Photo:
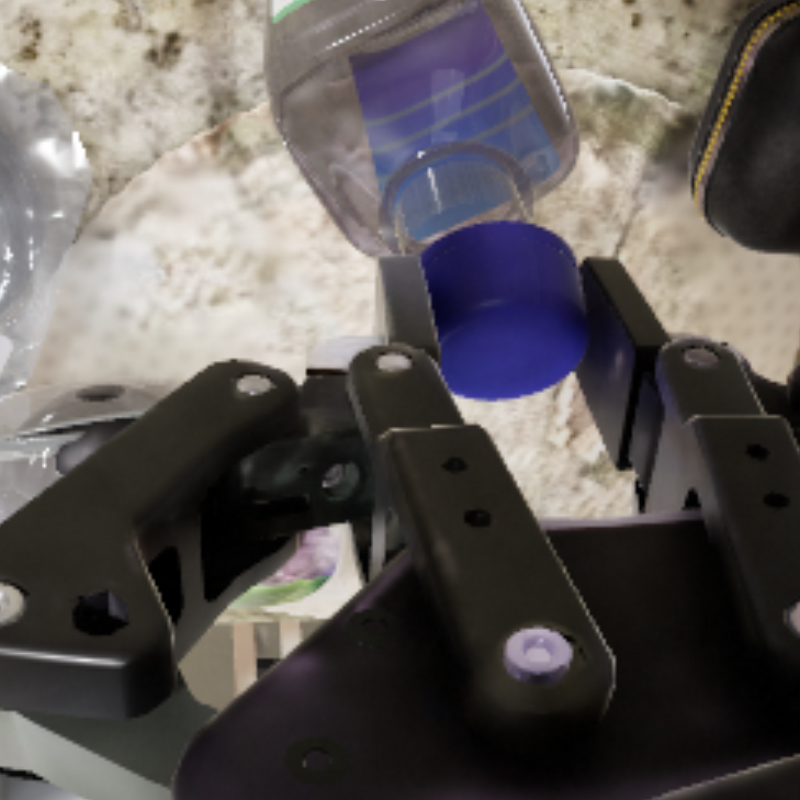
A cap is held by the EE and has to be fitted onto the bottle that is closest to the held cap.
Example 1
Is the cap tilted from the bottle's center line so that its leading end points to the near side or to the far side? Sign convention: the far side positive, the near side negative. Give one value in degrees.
-6.2

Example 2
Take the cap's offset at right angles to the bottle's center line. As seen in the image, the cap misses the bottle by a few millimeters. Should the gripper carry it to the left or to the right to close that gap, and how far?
To the left, 2.8 mm

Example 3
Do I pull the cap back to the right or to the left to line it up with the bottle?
left

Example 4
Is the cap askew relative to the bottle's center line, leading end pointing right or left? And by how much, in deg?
Right, 7.6 deg

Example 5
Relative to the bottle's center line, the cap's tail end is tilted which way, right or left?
Left

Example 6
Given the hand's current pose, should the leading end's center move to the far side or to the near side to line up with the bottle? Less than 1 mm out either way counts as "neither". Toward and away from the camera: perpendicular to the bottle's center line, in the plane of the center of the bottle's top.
neither
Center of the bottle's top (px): (470, 257)
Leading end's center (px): (493, 278)
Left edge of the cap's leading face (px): (410, 295)
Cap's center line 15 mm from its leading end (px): (502, 344)
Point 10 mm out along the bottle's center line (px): (481, 292)
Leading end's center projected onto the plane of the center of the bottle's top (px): (484, 252)
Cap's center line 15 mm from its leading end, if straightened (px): (511, 335)
